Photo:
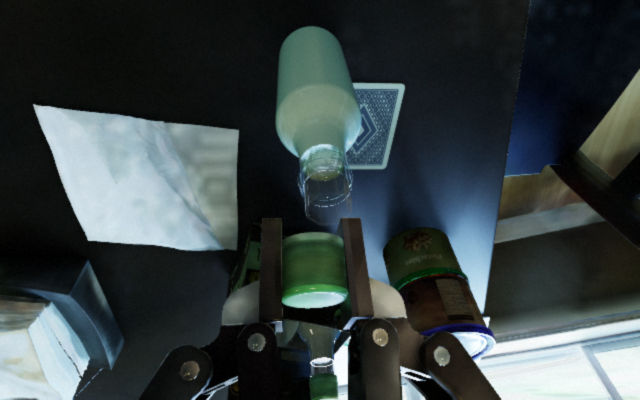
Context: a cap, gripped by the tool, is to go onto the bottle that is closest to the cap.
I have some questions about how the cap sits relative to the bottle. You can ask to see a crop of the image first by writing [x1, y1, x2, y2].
[210, 100, 400, 290]
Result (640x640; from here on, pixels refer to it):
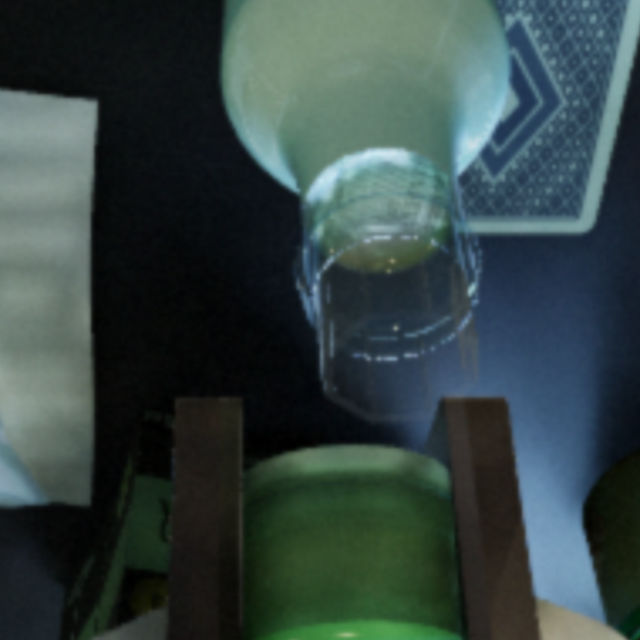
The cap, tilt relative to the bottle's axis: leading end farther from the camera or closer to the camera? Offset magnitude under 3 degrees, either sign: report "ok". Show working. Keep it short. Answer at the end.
If it were straight, the cap would be seen about 51° from end-on
It's seen about 67° from end-on
Its back end leans 67 - 51 = 16° farther from the camera, so its leading end points closer to the camera
So: closer
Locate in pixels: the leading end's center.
(342, 491)
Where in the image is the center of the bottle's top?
(400, 368)
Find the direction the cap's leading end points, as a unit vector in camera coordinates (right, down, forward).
[-0.06, -0.86, 0.50]
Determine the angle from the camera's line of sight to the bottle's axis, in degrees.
46
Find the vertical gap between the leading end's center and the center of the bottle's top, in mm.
18.6
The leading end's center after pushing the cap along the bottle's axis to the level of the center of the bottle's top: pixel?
(335, 373)
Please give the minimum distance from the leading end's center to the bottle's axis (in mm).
8.1
